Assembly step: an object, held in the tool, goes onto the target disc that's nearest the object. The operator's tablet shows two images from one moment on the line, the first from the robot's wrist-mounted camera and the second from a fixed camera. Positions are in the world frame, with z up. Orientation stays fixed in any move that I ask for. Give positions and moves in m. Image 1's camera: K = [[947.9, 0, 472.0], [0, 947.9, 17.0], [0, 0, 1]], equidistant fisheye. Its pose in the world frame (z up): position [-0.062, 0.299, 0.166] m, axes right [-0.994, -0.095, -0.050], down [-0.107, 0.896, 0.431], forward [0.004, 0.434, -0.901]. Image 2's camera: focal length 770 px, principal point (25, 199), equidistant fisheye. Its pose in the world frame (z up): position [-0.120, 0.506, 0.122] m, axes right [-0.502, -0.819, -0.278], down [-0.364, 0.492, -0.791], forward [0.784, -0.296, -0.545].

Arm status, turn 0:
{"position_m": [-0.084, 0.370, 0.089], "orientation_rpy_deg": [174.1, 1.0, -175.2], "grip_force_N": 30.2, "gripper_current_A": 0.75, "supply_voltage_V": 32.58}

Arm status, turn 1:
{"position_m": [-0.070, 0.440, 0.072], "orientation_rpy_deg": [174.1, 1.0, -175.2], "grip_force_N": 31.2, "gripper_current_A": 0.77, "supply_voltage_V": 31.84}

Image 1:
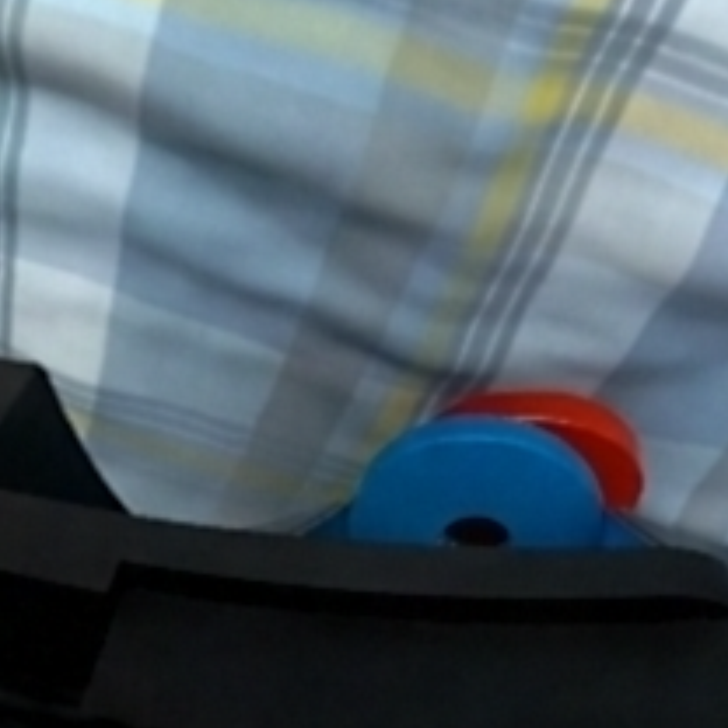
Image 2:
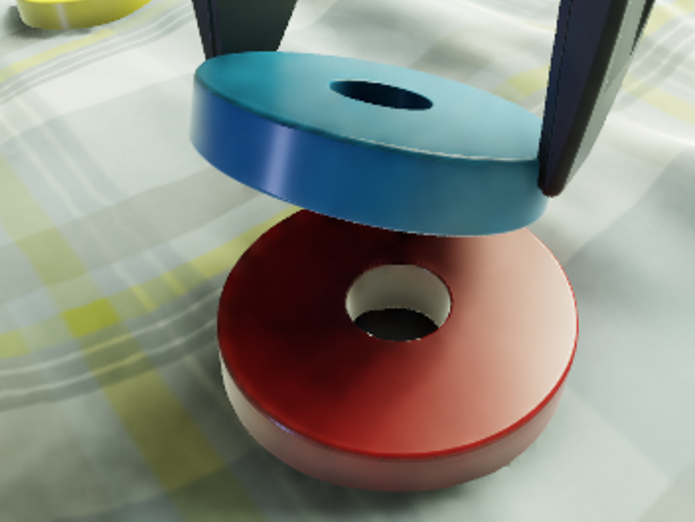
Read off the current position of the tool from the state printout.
[-0.070, 0.440, 0.072]
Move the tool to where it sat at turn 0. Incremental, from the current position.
[-0.014, -0.070, 0.017]
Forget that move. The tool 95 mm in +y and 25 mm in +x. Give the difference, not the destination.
[0.025, 0.095, 0.000]
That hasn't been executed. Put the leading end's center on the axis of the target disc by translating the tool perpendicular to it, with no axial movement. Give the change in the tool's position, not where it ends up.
[-0.010, 0.007, 0.000]
